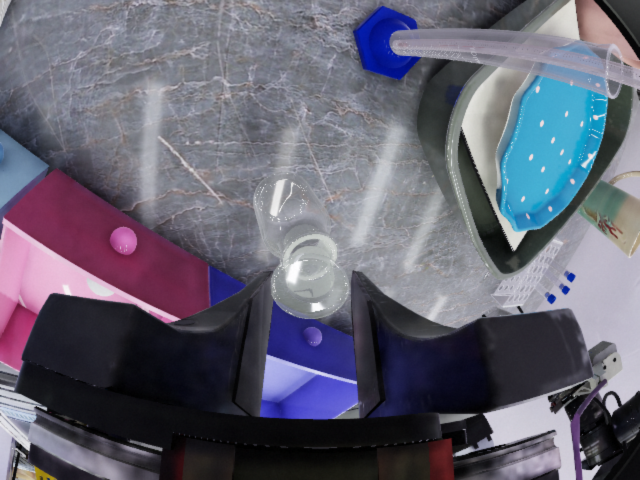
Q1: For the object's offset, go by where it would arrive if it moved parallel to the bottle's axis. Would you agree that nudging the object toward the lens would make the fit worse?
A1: Yes
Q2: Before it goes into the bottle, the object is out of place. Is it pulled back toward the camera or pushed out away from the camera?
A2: Pulled back
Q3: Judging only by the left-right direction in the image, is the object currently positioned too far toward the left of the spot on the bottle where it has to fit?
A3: Yes
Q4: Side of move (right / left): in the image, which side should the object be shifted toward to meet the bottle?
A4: Right
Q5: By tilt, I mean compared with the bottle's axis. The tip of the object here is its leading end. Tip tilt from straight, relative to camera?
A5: 12° away from the camera.
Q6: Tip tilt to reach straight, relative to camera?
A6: 12° toward the camera.
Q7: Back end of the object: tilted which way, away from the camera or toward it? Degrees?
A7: Toward the camera, 12°
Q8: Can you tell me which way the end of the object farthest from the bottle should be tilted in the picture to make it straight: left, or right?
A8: Right
